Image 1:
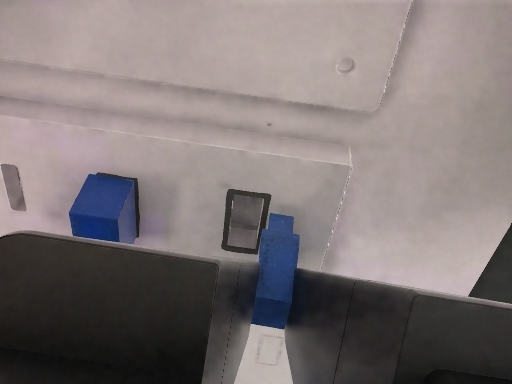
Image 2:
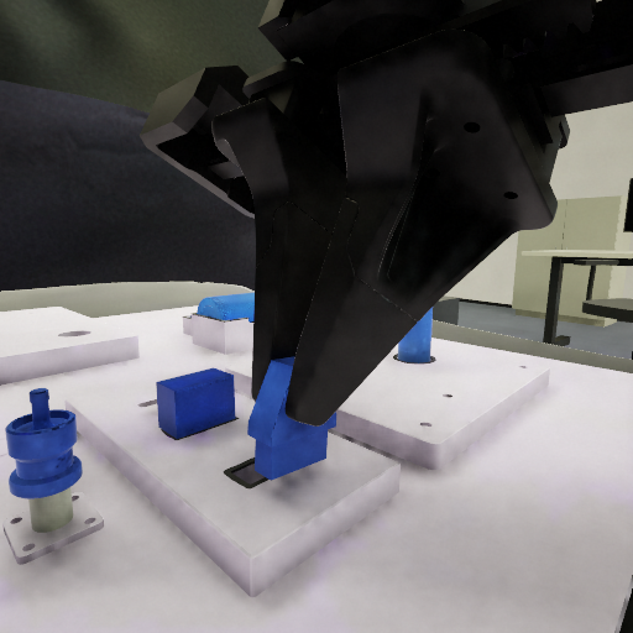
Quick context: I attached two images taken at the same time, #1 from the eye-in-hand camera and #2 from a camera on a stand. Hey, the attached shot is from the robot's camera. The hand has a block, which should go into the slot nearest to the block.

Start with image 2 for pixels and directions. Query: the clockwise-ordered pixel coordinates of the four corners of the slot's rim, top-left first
[229, 471], [289, 444], [310, 455], [249, 485]
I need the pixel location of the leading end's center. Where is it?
[291, 464]
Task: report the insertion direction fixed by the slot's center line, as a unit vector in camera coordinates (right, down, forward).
[0.00, 0.98, 0.18]
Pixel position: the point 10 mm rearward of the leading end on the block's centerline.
[293, 425]
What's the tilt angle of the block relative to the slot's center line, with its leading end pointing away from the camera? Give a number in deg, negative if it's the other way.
-4
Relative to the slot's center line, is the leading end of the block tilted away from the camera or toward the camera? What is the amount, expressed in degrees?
Toward, 4°
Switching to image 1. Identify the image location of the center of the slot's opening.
[244, 223]
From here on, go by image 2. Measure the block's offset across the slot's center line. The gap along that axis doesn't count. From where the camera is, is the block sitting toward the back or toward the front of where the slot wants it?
front
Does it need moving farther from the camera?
Yes.
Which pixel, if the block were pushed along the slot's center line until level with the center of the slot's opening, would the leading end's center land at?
[291, 478]
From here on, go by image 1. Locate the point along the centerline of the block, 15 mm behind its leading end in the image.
[273, 279]
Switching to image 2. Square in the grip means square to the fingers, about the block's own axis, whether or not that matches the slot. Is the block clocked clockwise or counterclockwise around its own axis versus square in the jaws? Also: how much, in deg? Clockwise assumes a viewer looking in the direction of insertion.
0°
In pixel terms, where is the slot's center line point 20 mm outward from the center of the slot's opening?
[270, 392]
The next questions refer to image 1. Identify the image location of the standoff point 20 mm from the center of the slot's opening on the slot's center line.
[237, 278]
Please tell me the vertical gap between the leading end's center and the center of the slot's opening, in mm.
3.8 mm
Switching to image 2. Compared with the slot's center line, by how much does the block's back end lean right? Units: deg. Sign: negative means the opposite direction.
+3
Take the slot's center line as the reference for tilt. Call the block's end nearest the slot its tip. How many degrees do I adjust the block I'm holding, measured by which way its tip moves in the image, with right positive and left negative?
3°
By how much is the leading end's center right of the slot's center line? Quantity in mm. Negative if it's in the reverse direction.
+5.2
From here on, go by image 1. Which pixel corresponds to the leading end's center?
[276, 240]
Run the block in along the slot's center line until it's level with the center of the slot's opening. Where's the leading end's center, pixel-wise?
[277, 231]
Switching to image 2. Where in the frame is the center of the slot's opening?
[271, 463]
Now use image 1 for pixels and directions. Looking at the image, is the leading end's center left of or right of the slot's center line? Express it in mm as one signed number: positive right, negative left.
+9.2
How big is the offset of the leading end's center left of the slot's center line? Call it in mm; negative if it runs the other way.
-9.2
